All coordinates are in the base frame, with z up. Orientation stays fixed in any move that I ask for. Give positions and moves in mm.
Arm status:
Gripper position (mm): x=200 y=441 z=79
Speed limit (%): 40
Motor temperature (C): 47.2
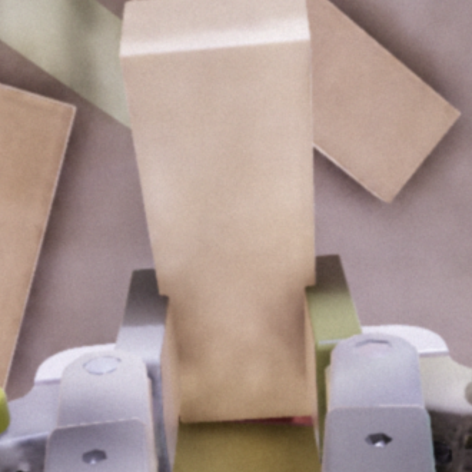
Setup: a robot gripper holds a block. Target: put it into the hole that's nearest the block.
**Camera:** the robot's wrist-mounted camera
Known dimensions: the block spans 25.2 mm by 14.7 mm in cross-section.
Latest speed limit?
40%

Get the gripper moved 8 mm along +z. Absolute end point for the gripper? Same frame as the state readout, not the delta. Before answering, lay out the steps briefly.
Now at x=200 y=441 z=79
Move by x=0 y=0 z=8
x: 200 + 0 = 200
y: 441 + 0 = 441
z: 79 + 8 = 87
=> x=200 y=441 z=87
